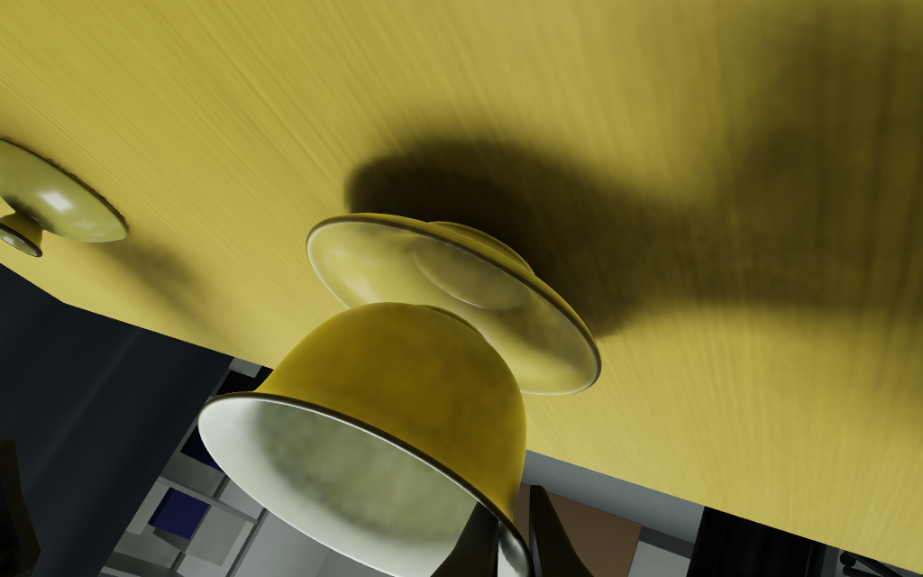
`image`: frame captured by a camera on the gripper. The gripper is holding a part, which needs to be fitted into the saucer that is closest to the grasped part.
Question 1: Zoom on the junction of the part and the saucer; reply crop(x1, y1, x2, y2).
crop(220, 20, 740, 540)
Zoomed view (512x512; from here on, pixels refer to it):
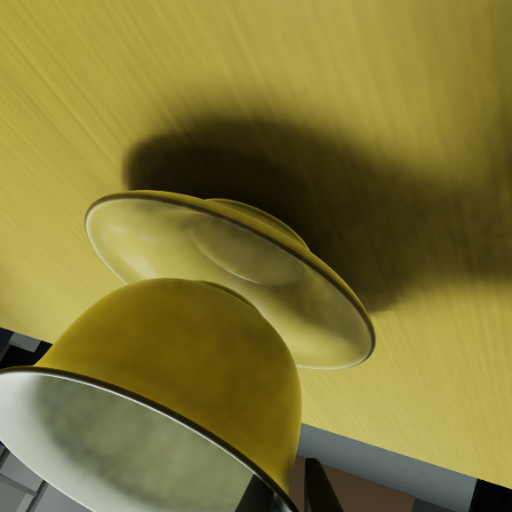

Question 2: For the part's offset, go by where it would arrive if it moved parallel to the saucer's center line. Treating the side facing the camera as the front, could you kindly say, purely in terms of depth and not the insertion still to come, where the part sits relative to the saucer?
Behind it

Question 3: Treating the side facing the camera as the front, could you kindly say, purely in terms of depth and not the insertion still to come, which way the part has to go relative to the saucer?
Toward the front

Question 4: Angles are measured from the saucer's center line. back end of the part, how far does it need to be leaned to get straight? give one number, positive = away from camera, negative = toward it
+15°

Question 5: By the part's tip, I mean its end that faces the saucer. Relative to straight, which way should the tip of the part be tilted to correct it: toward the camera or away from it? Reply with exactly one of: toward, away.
toward

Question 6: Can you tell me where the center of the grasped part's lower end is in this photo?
(217, 316)

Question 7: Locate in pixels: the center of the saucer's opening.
(223, 295)

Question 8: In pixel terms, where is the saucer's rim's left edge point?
(89, 229)

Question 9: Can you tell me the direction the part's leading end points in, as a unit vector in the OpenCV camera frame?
[0.35, -0.70, 0.62]

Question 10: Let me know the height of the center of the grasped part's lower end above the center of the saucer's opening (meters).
0.006

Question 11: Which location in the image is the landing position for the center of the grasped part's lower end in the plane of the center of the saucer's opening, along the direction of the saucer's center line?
(224, 301)

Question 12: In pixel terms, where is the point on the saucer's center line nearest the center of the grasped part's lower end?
(215, 310)

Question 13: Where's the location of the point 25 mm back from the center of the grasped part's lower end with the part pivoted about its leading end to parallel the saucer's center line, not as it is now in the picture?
(182, 389)

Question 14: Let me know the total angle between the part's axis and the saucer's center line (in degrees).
15
